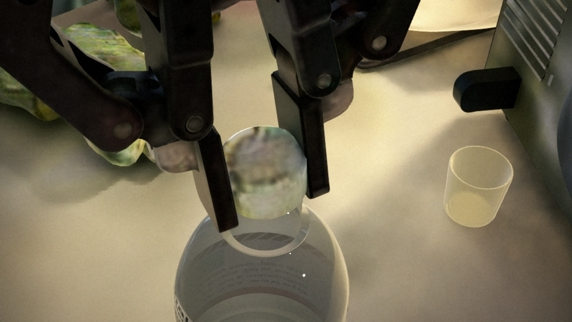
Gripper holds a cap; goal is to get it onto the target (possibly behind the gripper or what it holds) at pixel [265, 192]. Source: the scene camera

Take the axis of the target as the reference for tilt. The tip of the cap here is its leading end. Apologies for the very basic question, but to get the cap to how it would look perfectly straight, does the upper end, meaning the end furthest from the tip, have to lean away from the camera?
Yes

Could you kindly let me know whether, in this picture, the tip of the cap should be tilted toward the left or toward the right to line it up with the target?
The tip should be tilted toward the left.
